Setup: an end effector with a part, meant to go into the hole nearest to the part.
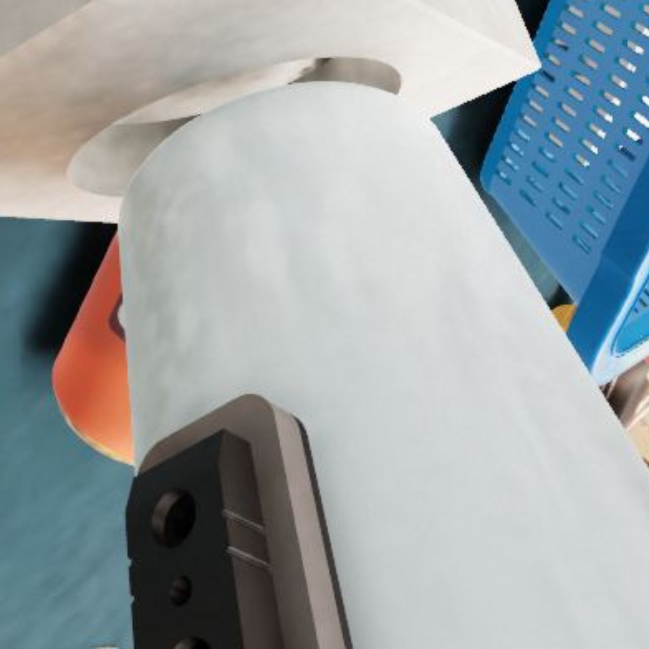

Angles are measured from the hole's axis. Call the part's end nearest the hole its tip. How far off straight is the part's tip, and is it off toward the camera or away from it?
24°, away from the camera
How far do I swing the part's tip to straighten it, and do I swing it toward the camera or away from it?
24°, toward the camera
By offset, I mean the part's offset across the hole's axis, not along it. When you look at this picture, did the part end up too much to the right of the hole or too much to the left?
right
